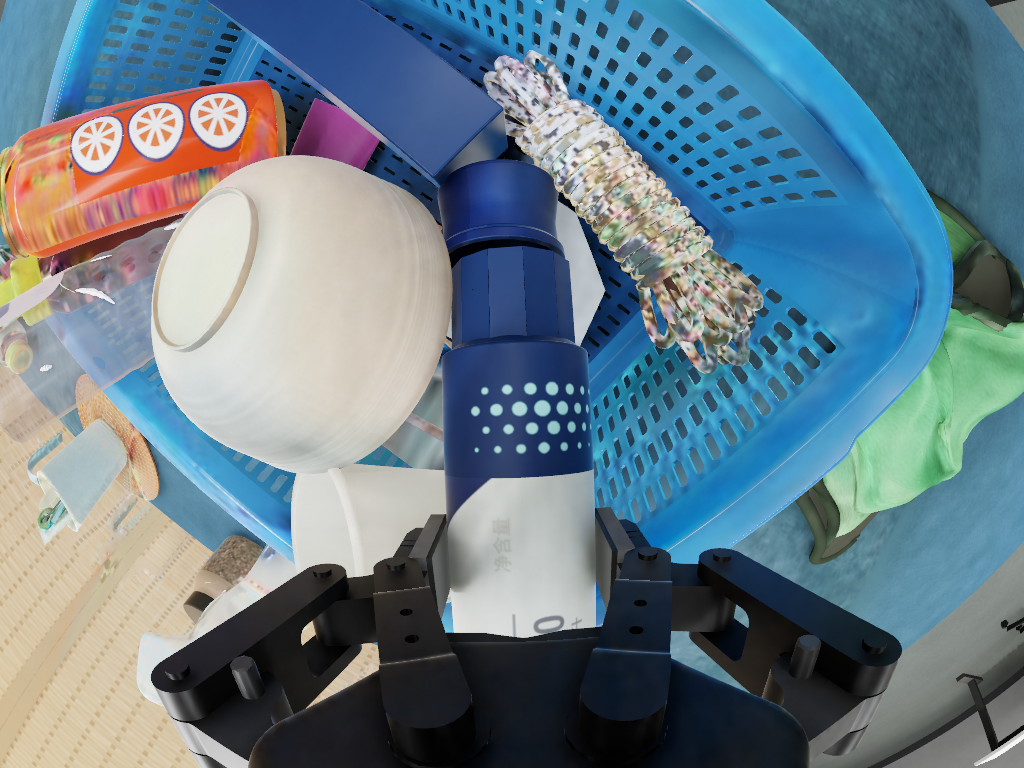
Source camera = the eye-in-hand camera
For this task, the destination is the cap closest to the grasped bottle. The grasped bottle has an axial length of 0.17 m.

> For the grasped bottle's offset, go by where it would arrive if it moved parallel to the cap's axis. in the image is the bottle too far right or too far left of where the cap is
too far right
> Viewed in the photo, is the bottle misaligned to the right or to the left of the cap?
Right
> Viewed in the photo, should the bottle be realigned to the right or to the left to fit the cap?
Left
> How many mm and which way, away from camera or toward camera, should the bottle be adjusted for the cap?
7 mm away from the camera.
